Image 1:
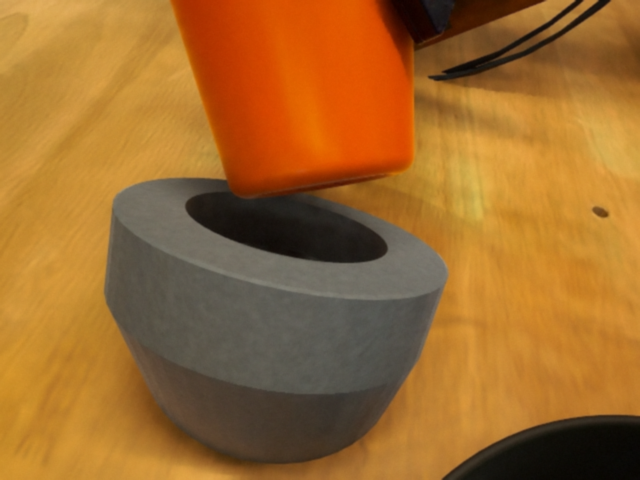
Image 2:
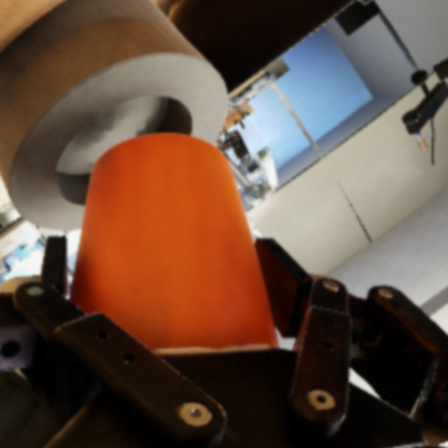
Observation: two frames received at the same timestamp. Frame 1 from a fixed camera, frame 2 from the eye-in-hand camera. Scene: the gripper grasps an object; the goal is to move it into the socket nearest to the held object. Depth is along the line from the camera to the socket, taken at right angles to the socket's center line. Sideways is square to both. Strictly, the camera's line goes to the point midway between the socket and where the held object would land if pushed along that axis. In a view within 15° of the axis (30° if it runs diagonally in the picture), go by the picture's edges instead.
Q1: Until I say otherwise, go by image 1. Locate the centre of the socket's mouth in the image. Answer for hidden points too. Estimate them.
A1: (289, 221)
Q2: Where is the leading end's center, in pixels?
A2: (323, 186)
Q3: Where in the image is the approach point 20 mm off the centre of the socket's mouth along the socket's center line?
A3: (303, 161)
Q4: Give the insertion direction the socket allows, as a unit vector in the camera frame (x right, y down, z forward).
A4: [-0.23, 0.93, 0.29]
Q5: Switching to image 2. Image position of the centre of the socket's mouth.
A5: (127, 156)
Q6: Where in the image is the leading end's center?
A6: (160, 170)
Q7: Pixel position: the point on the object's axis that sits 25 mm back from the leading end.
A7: (164, 225)
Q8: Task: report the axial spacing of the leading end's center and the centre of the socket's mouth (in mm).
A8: 14.4 mm
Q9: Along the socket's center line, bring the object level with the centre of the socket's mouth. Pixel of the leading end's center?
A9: (143, 145)
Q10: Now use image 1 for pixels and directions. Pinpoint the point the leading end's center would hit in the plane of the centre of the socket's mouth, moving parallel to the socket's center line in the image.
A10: (312, 229)
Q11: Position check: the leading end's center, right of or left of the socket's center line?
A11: Right
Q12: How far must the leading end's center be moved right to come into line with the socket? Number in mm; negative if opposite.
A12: -7.9
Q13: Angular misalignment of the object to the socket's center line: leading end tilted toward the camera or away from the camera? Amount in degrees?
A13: Toward, 13.0°
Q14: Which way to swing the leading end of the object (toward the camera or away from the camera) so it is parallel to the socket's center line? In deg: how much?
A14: Away, 13.0°
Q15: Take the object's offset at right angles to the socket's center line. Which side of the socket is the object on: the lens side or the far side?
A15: the lens side
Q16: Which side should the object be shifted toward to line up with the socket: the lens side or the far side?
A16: the far side
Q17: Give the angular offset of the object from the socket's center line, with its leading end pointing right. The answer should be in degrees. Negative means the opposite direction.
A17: 22.5
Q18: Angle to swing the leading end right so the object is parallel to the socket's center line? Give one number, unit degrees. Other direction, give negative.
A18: -22.5
